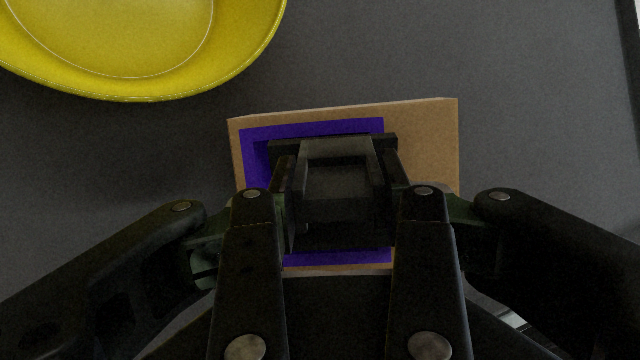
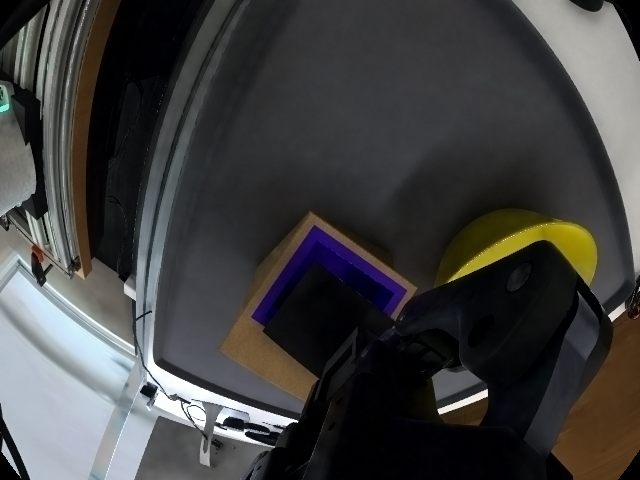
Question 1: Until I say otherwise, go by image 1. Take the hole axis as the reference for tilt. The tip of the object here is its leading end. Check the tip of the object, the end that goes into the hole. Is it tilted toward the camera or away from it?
Toward the camera
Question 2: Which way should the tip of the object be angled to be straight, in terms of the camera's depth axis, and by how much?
Away from the camera, 10.1°
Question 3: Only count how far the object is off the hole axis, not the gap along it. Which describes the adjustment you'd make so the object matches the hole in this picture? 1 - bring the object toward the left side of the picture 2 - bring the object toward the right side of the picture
1
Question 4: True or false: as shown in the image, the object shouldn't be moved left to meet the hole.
False
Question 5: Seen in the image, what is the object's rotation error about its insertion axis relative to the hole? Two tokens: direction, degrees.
clockwise 1.8
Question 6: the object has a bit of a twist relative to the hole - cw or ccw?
cw
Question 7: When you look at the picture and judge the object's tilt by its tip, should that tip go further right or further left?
The tip should go further right.
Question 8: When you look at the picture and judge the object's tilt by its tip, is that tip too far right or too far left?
The tip is too far left.
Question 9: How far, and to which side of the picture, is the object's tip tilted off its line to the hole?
7.7° to the left
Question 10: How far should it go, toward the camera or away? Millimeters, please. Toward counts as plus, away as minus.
-7.1 mm
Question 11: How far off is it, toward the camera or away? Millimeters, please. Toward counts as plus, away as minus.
+7.1 mm
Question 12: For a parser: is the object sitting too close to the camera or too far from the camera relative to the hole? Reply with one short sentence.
It is too close to the camera.
